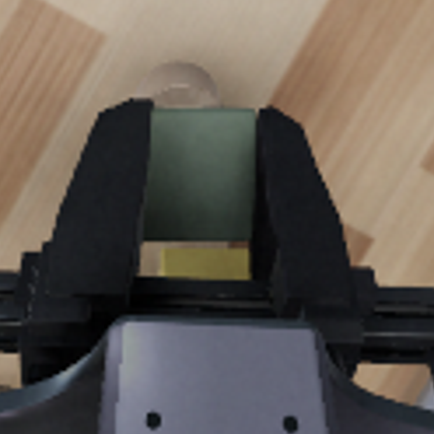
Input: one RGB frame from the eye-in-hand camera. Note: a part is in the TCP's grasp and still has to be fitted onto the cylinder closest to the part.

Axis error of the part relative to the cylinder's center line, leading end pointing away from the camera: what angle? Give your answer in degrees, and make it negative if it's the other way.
17

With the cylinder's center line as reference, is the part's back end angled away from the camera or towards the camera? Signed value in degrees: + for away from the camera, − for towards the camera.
-17

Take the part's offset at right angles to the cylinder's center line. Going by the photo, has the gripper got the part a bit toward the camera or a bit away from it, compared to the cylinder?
A bit toward the camera, 3.1 mm.
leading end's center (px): (189, 163)
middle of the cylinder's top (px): (181, 132)
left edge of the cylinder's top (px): (132, 140)
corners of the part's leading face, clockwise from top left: (138, 105), (242, 107), (240, 222), (133, 221)
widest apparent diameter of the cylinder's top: 97 px
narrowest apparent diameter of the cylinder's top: 91 px
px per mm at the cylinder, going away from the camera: 3.2

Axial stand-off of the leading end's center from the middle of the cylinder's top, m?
Can't tell exactly at this size: roughly 0.0210 to 0.0440 m. A closer look would help.
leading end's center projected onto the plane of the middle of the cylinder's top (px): (182, 121)
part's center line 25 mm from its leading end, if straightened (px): (196, 208)
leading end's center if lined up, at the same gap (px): (187, 175)
